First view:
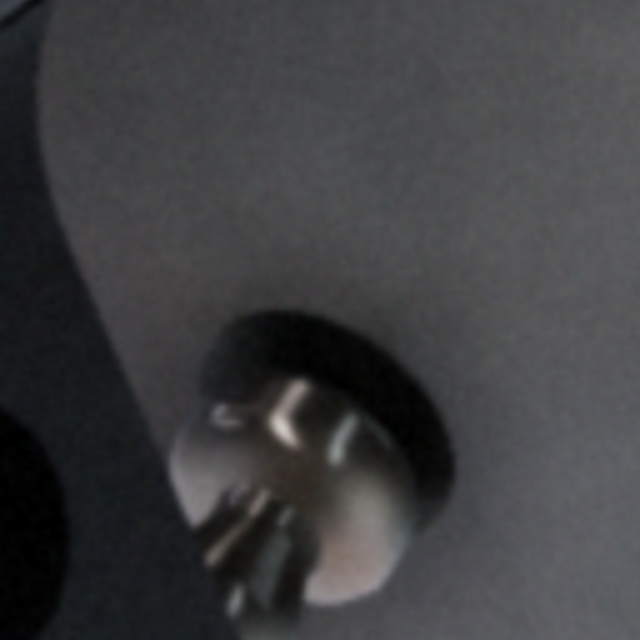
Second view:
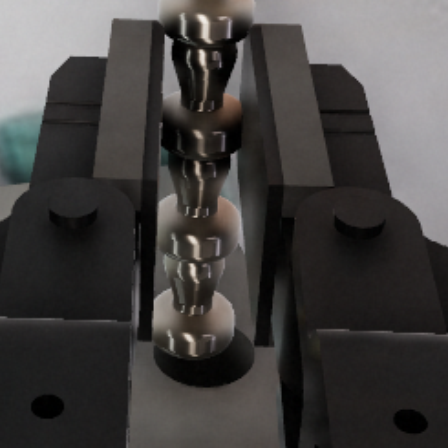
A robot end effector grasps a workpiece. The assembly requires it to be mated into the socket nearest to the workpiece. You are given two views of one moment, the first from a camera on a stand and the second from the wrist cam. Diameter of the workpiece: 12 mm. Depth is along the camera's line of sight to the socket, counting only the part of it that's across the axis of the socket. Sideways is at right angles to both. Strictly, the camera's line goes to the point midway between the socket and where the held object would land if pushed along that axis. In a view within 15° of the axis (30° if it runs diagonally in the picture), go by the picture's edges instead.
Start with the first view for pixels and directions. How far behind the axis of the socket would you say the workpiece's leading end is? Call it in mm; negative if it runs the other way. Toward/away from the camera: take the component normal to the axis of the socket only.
-2
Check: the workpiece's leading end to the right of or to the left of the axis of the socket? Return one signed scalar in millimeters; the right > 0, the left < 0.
0
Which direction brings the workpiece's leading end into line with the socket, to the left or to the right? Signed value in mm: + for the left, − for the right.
0
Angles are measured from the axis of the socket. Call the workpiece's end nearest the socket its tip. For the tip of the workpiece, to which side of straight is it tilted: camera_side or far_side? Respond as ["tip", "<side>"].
["tip", "camera_side"]
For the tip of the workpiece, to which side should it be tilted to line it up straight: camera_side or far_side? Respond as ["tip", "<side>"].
["tip", "far_side"]
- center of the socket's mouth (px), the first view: [327, 433]
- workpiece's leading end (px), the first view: [319, 453]
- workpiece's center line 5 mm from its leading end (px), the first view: [277, 519]
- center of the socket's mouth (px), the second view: [203, 352]
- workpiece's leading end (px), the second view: [190, 338]
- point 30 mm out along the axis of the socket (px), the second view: [207, 177]
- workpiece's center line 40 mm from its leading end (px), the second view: [202, 83]
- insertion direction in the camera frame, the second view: [0.02, 0.88, 0.48]
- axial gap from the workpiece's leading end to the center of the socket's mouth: 4 mm
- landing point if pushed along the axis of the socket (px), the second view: [190, 359]
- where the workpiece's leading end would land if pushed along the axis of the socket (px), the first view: [349, 409]
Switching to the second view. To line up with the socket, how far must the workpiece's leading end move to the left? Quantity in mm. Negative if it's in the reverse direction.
-2
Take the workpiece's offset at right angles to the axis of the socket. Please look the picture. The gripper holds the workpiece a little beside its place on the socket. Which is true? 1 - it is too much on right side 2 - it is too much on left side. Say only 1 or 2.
2
